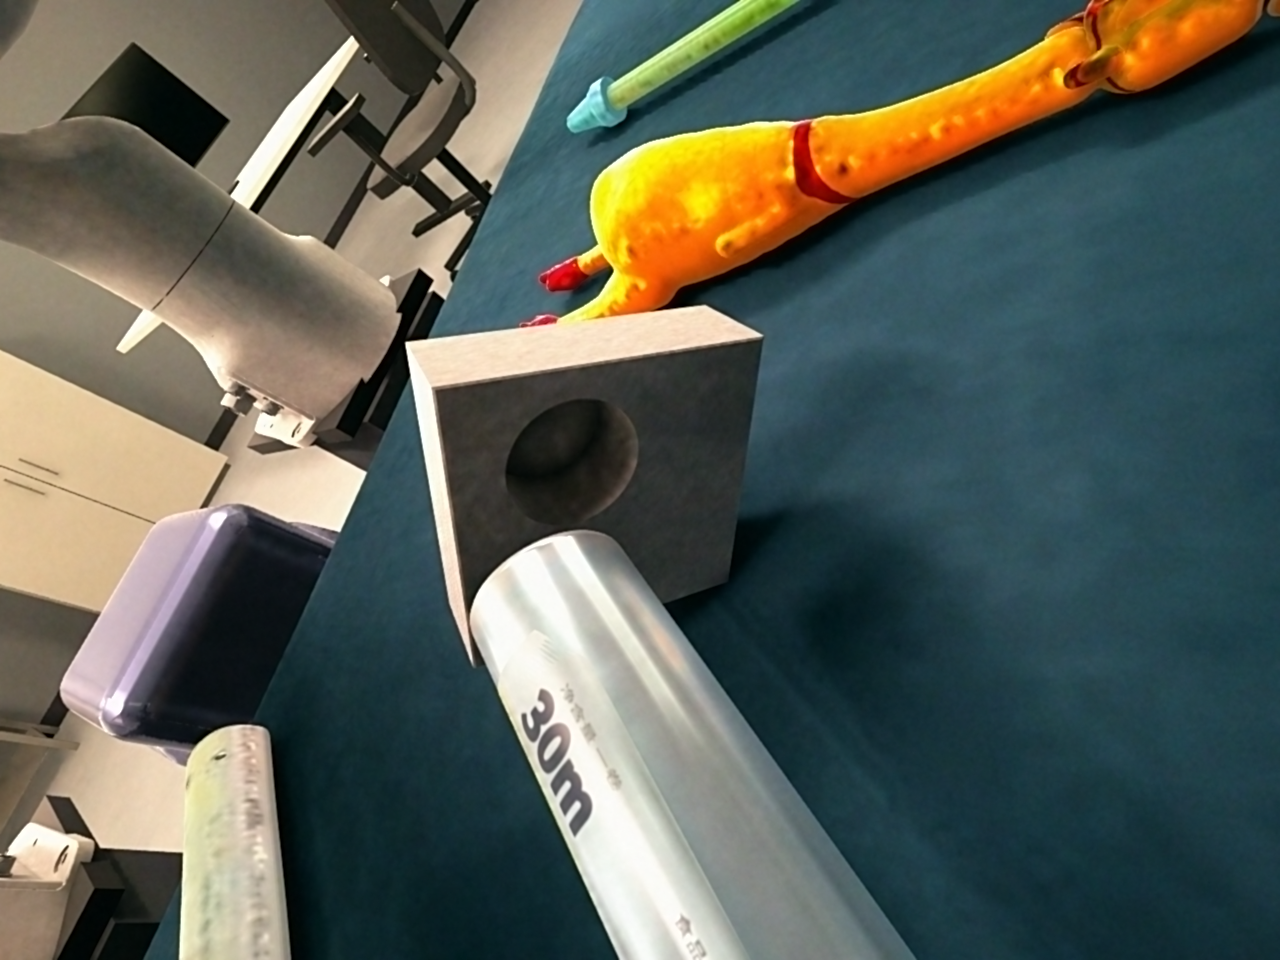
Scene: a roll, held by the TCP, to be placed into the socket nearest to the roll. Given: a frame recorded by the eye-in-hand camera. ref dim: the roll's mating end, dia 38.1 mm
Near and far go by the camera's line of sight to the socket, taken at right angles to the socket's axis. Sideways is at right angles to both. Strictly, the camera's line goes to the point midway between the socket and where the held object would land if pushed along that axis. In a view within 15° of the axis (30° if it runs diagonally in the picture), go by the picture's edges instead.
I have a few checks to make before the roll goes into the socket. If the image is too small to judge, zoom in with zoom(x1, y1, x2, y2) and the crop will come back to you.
zoom(60, 210, 810, 960)
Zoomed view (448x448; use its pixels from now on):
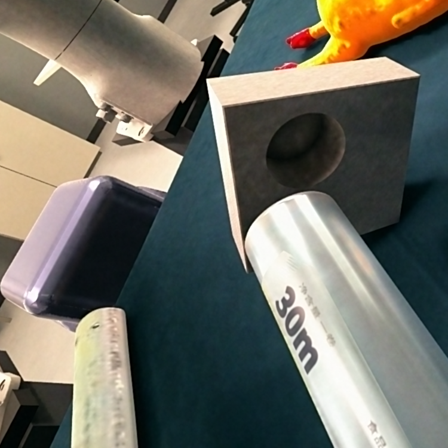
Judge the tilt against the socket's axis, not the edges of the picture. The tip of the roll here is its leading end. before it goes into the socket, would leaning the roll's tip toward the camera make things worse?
yes
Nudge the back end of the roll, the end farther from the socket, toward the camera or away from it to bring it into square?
Toward the camera
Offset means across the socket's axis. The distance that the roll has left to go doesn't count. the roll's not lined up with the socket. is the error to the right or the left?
to the left
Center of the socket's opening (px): [307, 152]
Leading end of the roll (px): [290, 224]
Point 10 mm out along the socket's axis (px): [316, 163]
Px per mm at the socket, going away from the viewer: 1.8
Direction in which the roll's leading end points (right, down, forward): [-0.51, -0.63, 0.59]
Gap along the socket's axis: 32.0 mm
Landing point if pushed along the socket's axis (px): [265, 180]
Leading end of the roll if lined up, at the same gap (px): [338, 190]
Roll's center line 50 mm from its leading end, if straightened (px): [352, 332]
